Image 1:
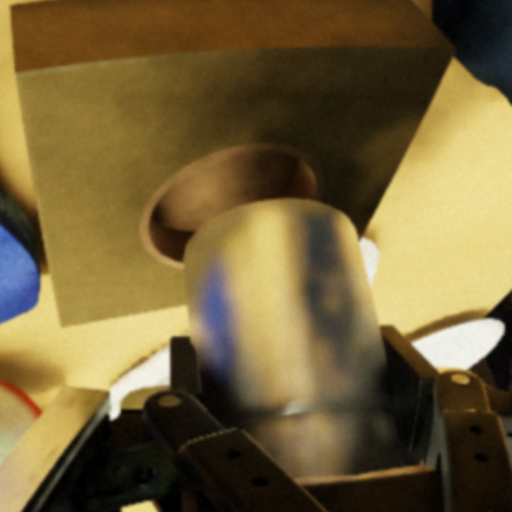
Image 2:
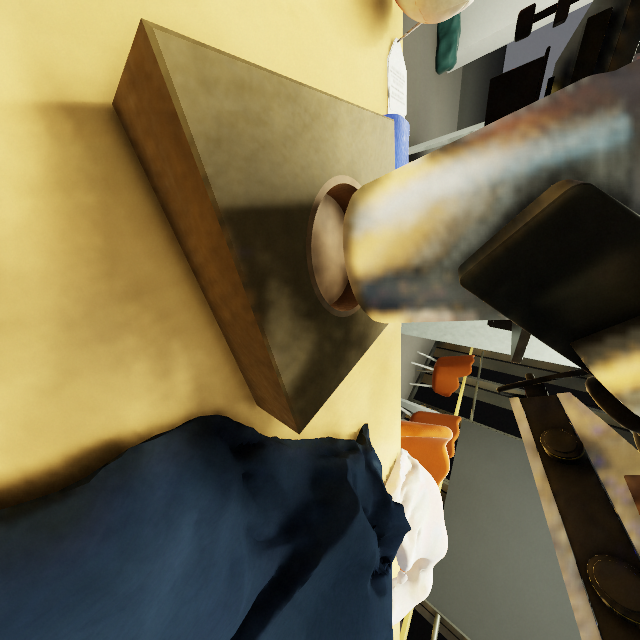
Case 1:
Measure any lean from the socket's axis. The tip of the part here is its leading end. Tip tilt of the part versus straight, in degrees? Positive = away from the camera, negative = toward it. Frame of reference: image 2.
-6°
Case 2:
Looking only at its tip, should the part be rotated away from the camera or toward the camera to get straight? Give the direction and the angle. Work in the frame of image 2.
Away from the camera, 6°
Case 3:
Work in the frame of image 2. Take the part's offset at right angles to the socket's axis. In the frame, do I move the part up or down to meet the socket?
up
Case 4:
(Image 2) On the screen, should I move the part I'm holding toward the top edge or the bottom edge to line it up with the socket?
top
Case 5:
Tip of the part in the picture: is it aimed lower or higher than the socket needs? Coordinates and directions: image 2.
lower
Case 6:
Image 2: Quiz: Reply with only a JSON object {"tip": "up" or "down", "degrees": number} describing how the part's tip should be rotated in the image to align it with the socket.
{"tip": "up", "degrees": 11}
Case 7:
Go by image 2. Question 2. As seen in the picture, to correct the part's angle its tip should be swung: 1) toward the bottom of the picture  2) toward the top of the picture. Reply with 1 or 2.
2
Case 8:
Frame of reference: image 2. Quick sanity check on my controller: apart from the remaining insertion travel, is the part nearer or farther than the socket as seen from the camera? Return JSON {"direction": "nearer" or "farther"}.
{"direction": "nearer"}
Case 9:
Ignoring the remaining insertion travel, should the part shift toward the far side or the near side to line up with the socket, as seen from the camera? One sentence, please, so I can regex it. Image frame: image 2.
It should shift toward the far side.
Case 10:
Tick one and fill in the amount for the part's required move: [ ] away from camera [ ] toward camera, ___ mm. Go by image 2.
Away from camera, 6 mm
